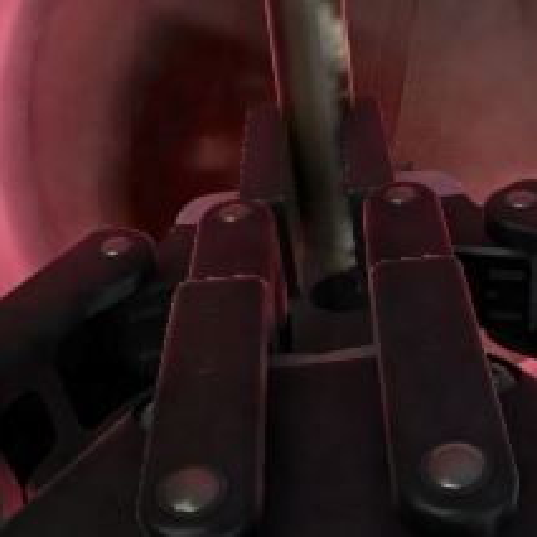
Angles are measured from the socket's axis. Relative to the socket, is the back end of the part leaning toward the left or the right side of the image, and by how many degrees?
Toward the left side, 1.5 degrees
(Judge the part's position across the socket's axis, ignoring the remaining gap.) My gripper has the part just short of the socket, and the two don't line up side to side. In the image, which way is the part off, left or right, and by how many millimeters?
Left, 2 mm
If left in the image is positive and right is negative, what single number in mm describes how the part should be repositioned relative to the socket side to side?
-2 mm
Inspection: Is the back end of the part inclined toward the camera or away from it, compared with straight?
The back end is inclined 3.8° toward the camera.
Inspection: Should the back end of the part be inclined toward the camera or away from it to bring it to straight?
The back end should be inclined 3.8° away from the camera.
